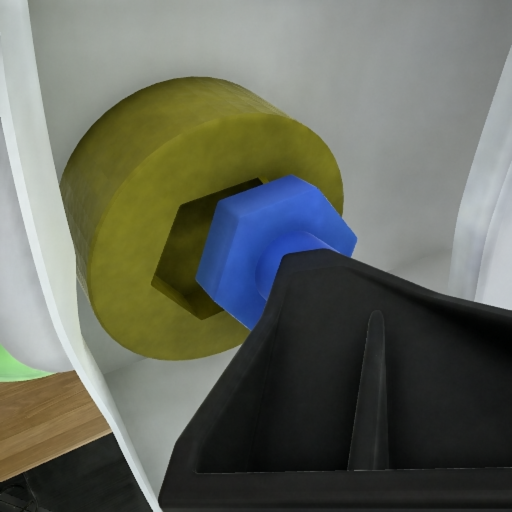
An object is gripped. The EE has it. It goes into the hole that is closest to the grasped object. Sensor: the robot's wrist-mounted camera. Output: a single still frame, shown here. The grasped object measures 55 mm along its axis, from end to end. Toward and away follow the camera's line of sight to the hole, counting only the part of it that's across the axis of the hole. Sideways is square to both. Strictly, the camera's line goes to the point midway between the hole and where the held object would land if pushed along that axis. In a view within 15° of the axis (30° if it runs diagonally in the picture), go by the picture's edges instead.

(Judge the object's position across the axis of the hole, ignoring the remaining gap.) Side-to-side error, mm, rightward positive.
8.8 mm

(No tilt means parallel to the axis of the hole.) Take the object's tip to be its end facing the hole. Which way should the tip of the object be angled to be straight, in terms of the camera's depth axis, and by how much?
Toward the camera, 10°

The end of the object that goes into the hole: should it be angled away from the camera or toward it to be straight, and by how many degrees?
Toward the camera, 10°

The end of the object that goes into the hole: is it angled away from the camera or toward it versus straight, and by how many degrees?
Away from the camera, 10°
